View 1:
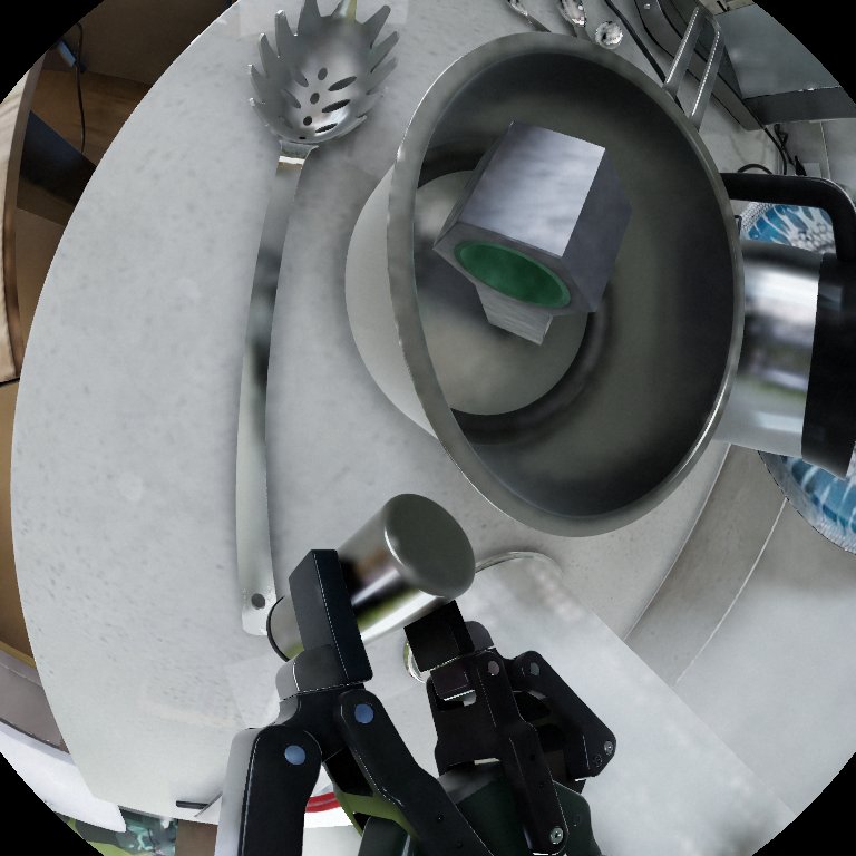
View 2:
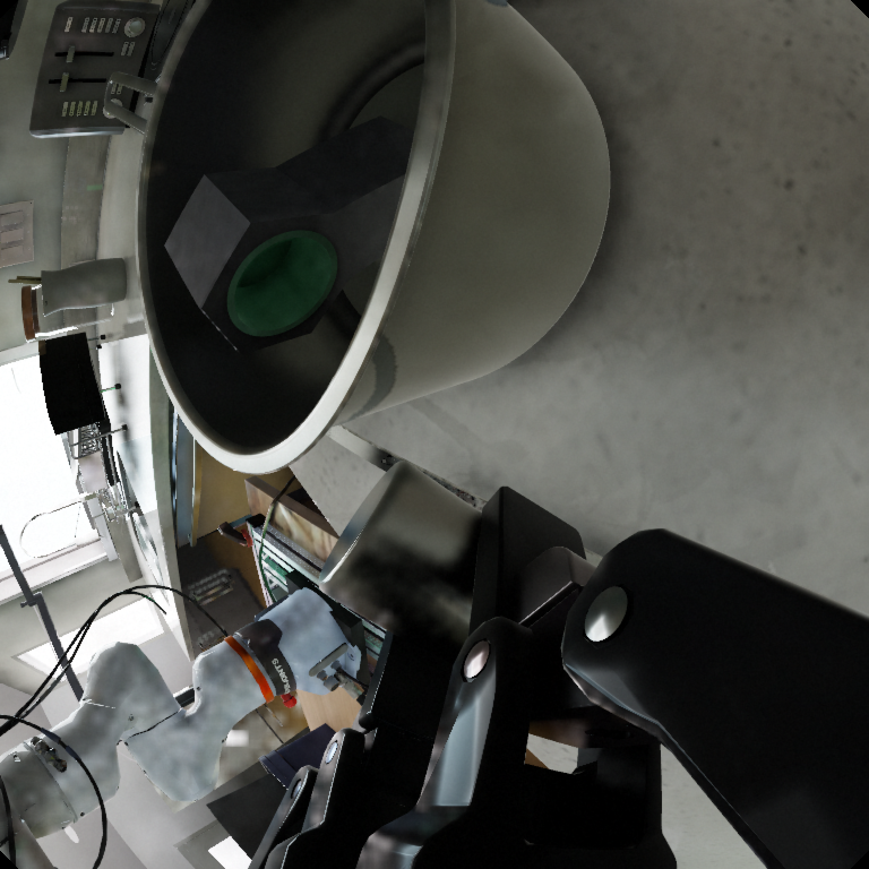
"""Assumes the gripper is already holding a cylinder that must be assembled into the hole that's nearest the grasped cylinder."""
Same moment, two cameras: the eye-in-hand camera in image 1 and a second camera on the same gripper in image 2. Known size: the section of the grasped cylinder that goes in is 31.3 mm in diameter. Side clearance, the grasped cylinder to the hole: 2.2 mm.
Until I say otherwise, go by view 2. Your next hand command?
Swing the cylinder's rear end 15° left and 23° to the near side, pivoting on its leading end. Move the cylinder 22.5 mm right and 16.6 mm to the far side. Then guide it straight in.

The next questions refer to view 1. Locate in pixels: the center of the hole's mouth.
x=511, y=276

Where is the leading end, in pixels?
x=434, y=540

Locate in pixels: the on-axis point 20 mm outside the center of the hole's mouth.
x=486, y=329

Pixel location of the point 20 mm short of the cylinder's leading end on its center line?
x=390, y=573

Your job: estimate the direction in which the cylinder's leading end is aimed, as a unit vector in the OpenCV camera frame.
[0.63, -0.65, -0.43]

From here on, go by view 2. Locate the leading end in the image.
x=356, y=521

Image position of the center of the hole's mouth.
x=284, y=286

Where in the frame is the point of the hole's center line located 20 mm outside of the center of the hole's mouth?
x=315, y=321

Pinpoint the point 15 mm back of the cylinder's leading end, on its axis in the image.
x=418, y=561

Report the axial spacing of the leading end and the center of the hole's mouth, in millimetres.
78.5

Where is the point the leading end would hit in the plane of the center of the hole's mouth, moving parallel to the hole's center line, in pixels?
x=203, y=301

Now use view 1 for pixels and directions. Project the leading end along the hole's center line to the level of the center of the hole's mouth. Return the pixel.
x=564, y=264
